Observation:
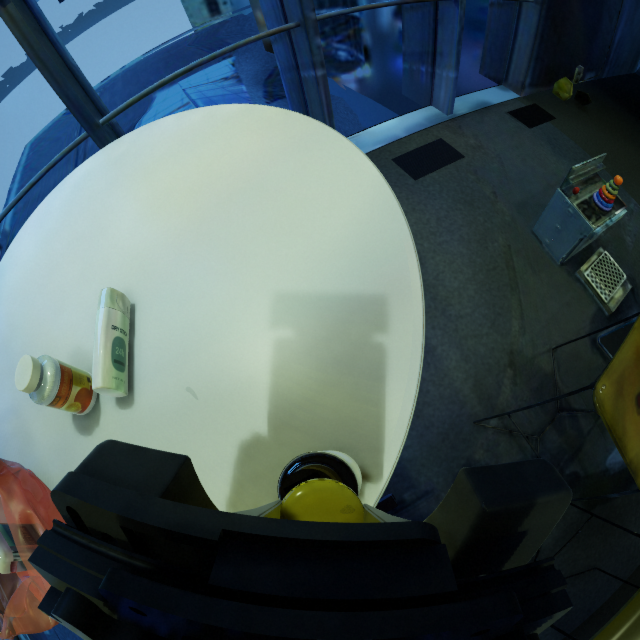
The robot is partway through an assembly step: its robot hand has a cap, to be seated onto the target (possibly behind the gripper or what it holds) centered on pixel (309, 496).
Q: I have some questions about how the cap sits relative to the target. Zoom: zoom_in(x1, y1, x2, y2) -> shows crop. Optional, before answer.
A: zoom_in(230, 410, 390, 570)
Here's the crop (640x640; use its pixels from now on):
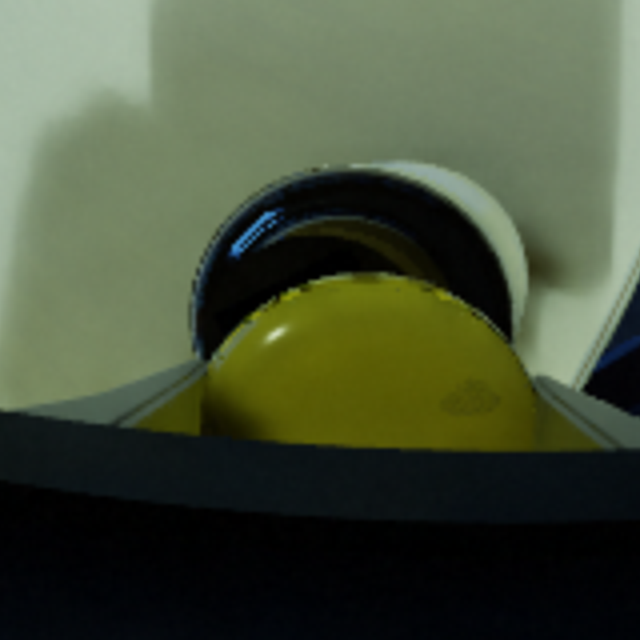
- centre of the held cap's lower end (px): (367, 425)
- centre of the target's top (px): (317, 347)
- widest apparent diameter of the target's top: 237 px
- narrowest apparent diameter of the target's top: 223 px
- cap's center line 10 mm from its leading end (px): (366, 442)
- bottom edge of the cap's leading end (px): (367, 571)
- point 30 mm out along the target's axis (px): (267, 385)
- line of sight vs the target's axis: 14°
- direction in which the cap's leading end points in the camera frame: [0.01, 0.40, 0.92]
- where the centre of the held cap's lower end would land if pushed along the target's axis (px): (379, 409)
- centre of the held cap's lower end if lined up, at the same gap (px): (301, 360)
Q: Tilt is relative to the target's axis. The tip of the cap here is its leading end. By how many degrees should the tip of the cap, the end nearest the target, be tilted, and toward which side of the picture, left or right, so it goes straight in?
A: 8° to the right
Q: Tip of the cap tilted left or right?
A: Left
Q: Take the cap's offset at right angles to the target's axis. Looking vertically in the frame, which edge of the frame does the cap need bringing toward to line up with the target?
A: The top edge
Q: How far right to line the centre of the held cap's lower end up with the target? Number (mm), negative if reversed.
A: -8.2
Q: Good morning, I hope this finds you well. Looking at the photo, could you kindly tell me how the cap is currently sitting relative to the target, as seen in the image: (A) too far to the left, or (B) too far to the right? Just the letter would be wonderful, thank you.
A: B
